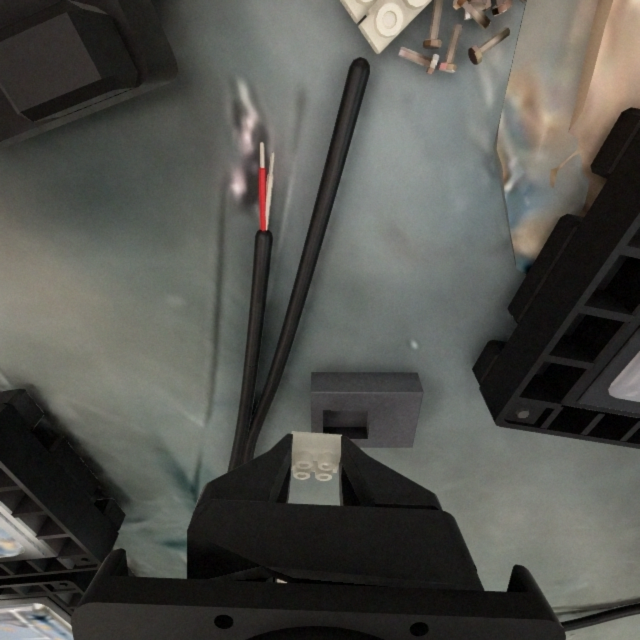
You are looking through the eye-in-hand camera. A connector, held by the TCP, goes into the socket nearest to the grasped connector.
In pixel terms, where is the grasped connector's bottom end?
(314, 442)

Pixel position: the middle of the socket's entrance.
(346, 425)

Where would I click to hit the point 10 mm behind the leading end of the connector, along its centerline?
(314, 462)

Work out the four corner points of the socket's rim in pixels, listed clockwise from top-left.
(323, 410), (371, 410), (368, 439), (322, 438)

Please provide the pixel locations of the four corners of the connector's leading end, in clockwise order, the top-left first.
(291, 429), (342, 433), (335, 454), (289, 451)

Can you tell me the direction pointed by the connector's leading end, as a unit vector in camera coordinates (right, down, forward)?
[0.01, -0.69, 0.73]

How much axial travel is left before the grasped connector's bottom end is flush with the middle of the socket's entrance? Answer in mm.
18.8 mm

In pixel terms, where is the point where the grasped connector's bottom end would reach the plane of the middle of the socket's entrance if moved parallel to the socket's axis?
(315, 413)

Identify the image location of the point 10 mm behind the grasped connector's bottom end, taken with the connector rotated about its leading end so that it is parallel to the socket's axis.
(314, 459)

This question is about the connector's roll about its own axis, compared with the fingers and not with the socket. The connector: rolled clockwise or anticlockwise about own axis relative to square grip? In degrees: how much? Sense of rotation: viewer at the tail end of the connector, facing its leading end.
Clockwise, 4°

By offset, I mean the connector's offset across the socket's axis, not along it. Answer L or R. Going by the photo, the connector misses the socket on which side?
L

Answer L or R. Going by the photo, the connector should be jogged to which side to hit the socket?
R

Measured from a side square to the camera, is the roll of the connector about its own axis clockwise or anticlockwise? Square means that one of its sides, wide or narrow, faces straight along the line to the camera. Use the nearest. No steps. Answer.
Clockwise

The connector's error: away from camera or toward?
Toward the camera.

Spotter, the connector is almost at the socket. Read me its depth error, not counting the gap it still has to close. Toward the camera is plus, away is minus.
+9.5 mm

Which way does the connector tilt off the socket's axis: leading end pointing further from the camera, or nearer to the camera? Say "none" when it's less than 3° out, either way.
Nearer

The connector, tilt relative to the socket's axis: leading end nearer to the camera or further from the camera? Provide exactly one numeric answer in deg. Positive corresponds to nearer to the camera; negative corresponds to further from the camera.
10

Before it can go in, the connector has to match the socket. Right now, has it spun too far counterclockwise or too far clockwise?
clockwise

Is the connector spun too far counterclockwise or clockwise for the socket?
Clockwise

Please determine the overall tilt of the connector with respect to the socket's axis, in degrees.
10°
